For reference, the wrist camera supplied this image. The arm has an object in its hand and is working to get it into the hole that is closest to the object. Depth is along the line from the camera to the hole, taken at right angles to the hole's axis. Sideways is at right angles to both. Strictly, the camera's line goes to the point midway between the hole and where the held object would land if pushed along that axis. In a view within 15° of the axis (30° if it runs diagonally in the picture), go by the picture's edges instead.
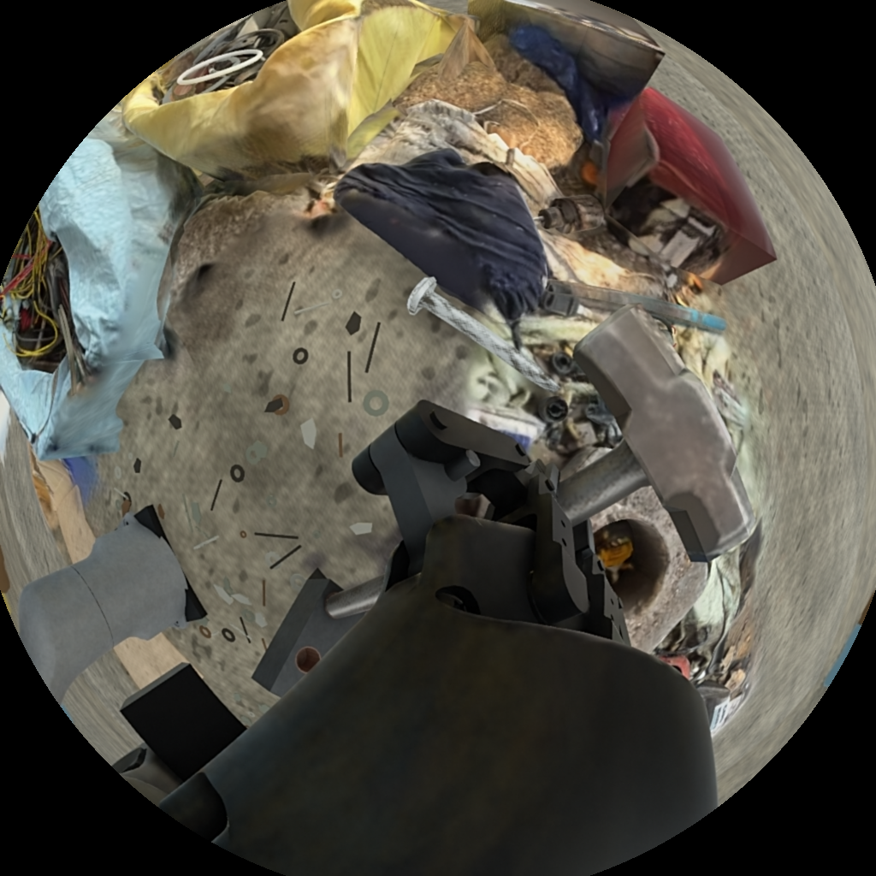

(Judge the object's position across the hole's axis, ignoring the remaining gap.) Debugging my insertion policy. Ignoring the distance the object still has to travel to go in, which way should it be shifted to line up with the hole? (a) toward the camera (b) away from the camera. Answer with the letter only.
b
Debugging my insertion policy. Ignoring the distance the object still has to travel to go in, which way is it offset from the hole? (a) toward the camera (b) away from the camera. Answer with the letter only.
a
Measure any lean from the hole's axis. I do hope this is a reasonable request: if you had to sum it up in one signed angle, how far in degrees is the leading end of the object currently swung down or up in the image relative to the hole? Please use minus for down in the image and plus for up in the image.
-11°
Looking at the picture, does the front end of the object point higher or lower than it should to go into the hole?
lower
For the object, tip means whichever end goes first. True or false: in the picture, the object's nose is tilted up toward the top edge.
False
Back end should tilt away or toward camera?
away
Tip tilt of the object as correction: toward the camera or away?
As correction, the tip should be tilted 5° toward the camera.
